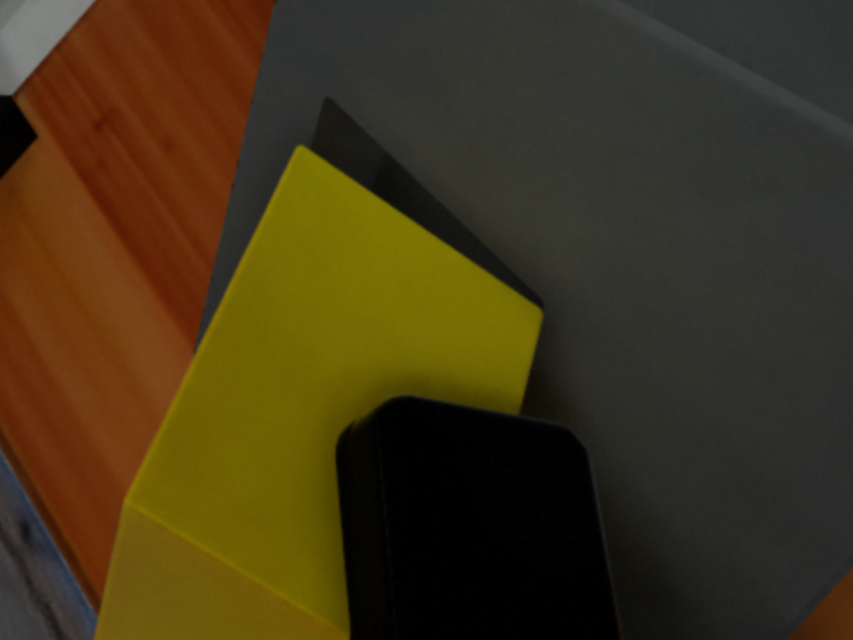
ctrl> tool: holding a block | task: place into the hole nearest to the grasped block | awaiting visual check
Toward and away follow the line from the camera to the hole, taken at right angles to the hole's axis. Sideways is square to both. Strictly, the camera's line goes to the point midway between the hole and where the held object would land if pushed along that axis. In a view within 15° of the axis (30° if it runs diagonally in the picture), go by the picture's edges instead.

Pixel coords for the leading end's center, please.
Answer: (376, 352)

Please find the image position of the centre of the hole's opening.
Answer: (388, 323)

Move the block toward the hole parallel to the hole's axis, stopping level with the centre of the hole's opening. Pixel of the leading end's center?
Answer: (403, 316)

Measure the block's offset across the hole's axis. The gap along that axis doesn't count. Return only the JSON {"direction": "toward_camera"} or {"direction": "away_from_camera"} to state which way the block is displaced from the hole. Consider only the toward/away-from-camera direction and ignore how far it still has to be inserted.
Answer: {"direction": "toward_camera"}

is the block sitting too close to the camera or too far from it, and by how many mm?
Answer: too close to the camera, 2.4 mm

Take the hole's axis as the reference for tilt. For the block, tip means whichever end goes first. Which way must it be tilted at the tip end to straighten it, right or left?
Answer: right

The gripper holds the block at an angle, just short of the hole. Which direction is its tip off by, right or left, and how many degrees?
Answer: Left, 14 degrees
